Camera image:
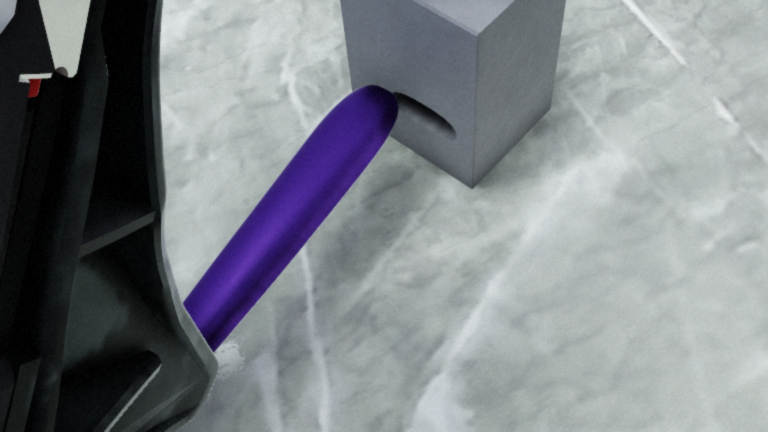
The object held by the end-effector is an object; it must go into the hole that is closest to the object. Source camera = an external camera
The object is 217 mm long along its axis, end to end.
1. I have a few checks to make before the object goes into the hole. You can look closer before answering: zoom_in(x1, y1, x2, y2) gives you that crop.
zoom_in(250, 0, 610, 360)
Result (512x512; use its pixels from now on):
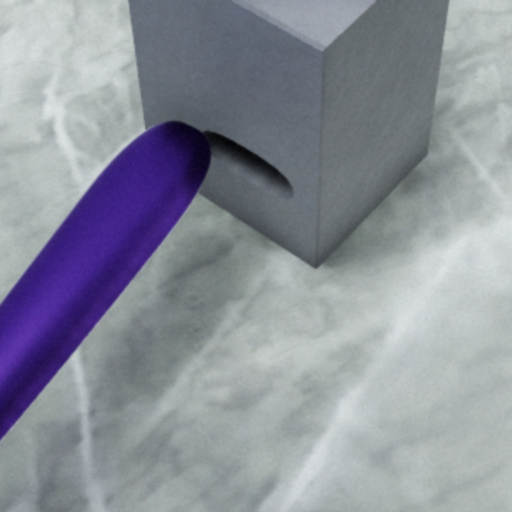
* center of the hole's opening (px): (246, 164)
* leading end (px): (190, 129)
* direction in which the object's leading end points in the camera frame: [0.53, -0.73, 0.43]
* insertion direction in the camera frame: [0.66, -0.65, 0.38]
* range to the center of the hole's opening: 24.6 cm
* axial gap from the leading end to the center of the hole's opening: 0.007 m
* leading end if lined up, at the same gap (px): (221, 188)
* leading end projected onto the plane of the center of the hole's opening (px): (217, 104)

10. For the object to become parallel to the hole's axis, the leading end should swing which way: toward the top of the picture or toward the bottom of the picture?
down

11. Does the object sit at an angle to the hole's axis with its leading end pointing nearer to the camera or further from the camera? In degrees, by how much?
further, 4°

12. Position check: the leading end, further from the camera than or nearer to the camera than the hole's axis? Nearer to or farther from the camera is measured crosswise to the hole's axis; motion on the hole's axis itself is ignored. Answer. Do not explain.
nearer
